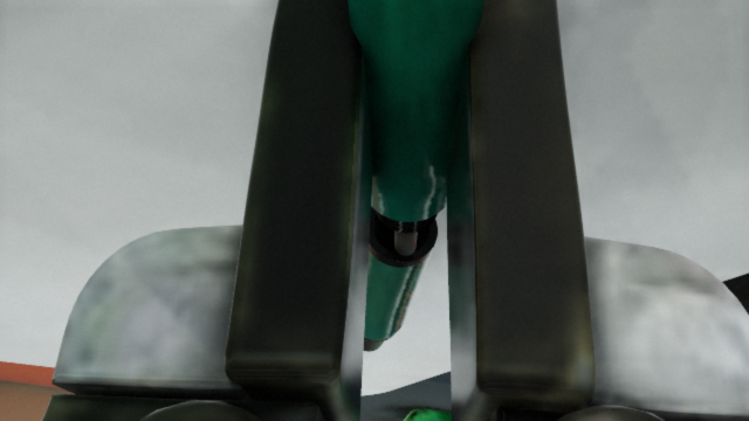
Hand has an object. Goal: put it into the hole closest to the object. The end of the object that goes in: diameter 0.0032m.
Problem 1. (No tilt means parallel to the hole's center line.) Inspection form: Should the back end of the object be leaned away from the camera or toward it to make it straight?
The back end should be leaned 7° away from the camera.
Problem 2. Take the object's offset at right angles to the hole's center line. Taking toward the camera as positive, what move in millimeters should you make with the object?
-3.1 mm
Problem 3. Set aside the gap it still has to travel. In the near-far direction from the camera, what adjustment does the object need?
Move it farther from the camera.
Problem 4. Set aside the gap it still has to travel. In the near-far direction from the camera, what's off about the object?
It's too near the camera.
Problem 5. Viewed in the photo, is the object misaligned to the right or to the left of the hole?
Right
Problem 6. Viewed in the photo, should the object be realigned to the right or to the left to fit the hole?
Left
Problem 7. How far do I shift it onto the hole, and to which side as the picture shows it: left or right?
1.4 mm to the left
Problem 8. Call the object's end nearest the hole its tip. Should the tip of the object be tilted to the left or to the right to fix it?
The tip should be tilted to the left.
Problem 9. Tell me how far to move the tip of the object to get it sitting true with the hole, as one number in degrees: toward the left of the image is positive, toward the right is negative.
5°
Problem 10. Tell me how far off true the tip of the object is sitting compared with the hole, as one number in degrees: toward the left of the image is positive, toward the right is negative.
-5°
